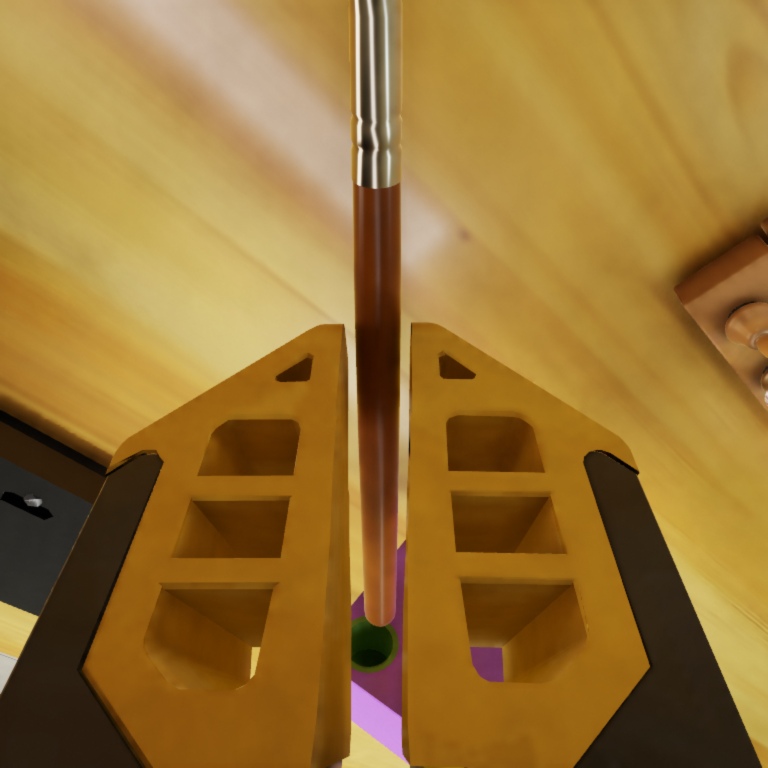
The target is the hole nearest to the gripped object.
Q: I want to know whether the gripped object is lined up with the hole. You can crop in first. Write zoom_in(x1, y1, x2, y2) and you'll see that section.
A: zoom_in(320, 530, 480, 690)
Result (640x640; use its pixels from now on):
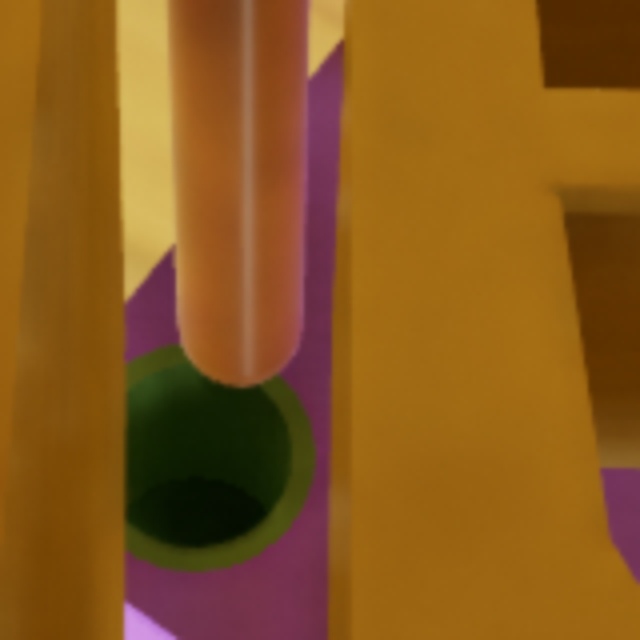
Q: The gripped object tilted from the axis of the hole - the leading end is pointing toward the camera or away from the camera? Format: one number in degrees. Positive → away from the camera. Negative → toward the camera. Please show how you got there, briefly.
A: Leading end at x=240, y=343
30 mm back along its center line: x=238, y=43
If it were straight, that would be at x=248, y=35
The difference has a component of 8.1 px toward the camera
At about 16.41 px/mm, that's 8.1 / 16.41 = 0.5 mm
Its tail end leans asin(0.5 / 30) = 1° that way, so its leading end points away from the camera
Answer: 1
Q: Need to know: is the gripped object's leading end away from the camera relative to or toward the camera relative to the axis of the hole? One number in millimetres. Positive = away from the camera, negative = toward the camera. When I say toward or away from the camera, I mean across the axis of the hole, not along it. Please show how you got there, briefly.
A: Leading end at x=240, y=343, hole at x=195, y=453
Gap along the axis ≈ 9.7 mm
Pushed straight in, it lands at x=238, y=427
Its miss has a component of 26.5 px away from the camera
Scale that way ≈ 15.68 px/mm
Offset = 26.5 / 15.68 = 1.7 mm
Answer: 1.7
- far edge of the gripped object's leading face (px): x=241, y=290
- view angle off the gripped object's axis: 29°
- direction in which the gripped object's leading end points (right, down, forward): [0.00, 0.75, 0.67]
